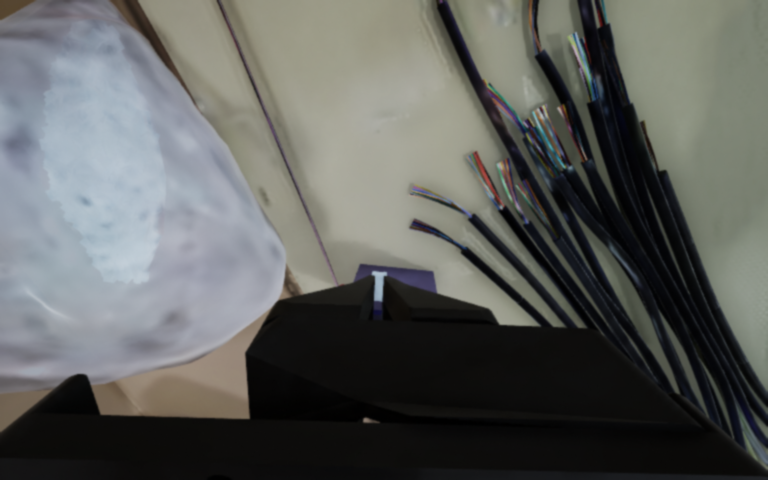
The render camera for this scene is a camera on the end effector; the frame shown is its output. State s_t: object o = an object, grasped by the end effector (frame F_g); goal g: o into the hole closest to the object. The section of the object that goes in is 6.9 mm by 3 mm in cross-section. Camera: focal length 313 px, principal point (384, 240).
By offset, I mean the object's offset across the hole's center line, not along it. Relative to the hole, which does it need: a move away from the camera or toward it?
away
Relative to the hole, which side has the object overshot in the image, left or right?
Right
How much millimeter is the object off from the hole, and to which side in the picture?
1.8 mm to the right
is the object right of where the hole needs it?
yes
